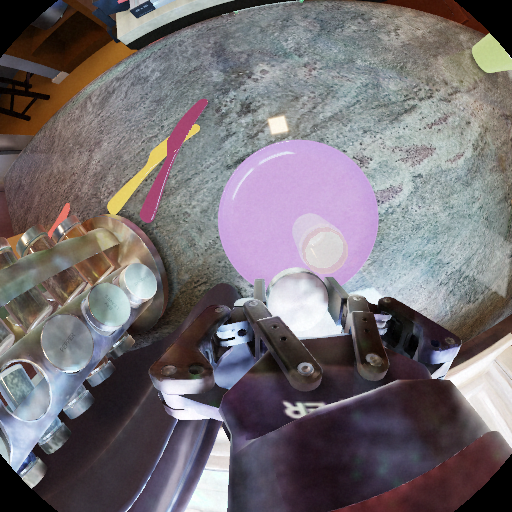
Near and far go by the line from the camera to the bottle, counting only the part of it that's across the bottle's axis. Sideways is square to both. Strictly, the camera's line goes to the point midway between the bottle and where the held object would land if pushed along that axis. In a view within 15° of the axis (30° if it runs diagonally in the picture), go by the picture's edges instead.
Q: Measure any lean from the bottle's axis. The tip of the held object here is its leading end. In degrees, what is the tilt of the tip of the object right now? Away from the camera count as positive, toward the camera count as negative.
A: +8°
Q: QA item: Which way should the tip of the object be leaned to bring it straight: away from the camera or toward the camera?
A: The tip should be leaned 8° toward the camera.
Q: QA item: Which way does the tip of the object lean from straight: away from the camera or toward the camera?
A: The tip leans 8° away from the camera.
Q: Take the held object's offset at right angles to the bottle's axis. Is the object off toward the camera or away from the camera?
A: away from the camera
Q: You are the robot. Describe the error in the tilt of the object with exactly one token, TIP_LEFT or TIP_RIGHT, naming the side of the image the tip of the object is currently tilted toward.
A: TIP_LEFT
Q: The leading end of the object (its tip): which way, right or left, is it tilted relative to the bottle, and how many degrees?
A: Left, 8°
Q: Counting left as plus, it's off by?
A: 35.3 mm
